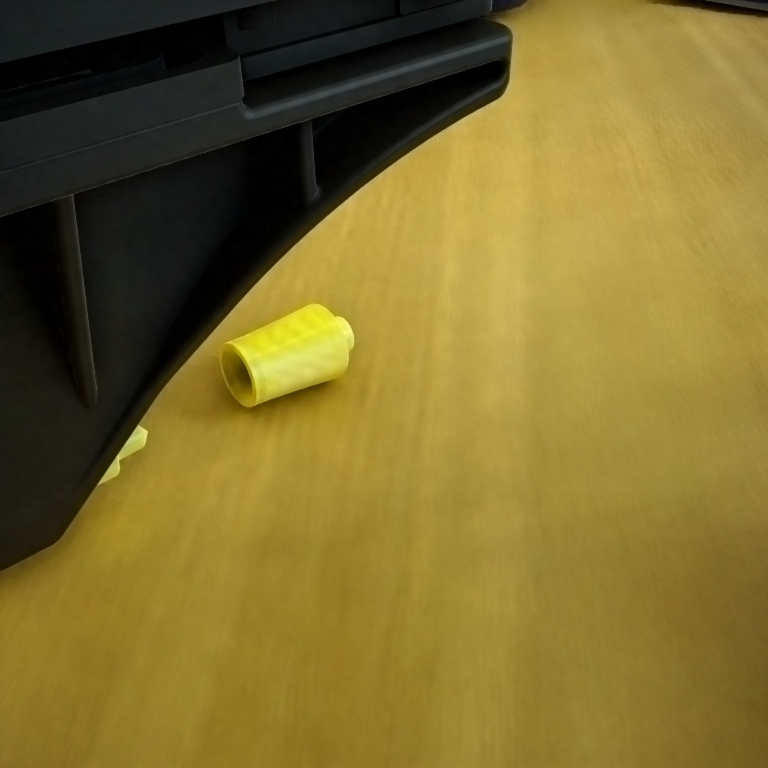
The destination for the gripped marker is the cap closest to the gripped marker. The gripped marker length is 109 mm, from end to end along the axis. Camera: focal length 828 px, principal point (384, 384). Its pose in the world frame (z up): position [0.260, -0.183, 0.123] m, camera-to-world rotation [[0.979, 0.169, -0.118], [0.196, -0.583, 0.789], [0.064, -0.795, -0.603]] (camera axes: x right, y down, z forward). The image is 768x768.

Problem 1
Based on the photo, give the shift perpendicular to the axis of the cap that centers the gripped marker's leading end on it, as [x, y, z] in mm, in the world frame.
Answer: [-6.1, 4.9, -1.8]
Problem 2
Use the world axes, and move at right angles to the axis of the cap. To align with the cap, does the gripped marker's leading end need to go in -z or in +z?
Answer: -z
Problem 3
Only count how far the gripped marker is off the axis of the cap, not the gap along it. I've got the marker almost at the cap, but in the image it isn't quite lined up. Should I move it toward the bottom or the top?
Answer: top
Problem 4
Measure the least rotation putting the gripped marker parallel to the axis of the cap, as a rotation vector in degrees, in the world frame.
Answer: [1, -1, -1]
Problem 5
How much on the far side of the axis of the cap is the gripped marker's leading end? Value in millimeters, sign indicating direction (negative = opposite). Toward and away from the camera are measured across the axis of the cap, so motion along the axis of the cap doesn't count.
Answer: -7.1
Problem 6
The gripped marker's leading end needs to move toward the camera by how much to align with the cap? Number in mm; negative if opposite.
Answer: -7.1
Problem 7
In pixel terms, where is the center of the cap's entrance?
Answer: (237, 375)
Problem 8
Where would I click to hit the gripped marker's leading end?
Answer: (147, 431)
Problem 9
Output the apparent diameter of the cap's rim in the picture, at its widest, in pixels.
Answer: 56 px
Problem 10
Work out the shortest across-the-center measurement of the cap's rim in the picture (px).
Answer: 23 px
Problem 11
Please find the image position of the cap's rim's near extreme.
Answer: (247, 371)
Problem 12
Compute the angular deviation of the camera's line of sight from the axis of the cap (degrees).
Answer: 66.5°
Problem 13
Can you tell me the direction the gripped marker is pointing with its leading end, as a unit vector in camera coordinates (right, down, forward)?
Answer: [0.76, -0.35, 0.56]
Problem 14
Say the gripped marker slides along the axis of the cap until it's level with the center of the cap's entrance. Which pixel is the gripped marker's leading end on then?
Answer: (255, 386)
